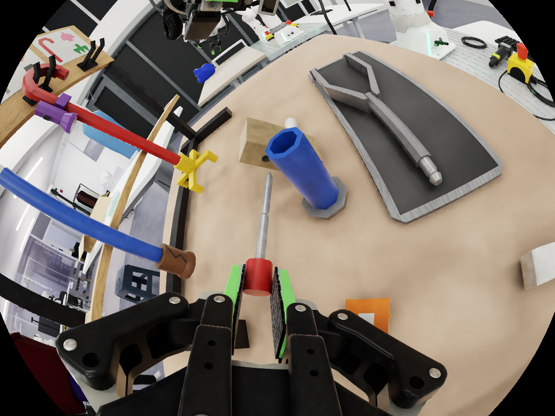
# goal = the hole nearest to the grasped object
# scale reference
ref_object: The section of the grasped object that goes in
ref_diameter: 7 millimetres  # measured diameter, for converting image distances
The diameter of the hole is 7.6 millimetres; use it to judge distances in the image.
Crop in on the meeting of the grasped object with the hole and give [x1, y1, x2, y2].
[220, 100, 320, 200]
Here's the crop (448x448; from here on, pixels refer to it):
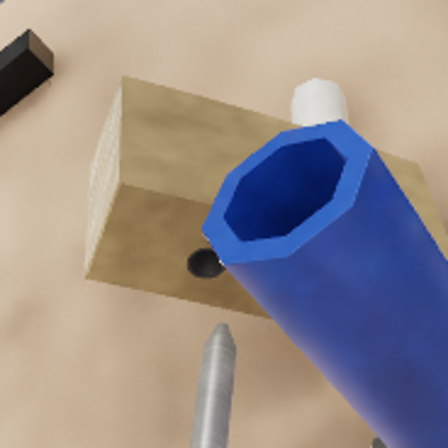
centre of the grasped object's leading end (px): (222, 327)
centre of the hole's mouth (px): (207, 263)
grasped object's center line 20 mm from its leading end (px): (214, 396)
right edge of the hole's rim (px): (224, 261)
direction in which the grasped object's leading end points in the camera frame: [0.05, -0.79, 0.61]
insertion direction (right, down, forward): [-0.10, -0.81, 0.58]
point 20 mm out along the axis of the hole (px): (213, 326)
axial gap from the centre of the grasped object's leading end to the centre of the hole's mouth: 18 mm
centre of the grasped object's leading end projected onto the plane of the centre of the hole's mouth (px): (216, 272)

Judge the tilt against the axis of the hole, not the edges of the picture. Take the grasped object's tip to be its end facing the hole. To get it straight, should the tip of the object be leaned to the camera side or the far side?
Lean it 2° to the camera side.

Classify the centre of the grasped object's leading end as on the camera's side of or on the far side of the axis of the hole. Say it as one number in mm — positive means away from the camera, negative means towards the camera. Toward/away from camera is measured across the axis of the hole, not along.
3

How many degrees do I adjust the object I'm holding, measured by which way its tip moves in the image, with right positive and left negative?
-9°

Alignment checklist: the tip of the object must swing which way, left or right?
left
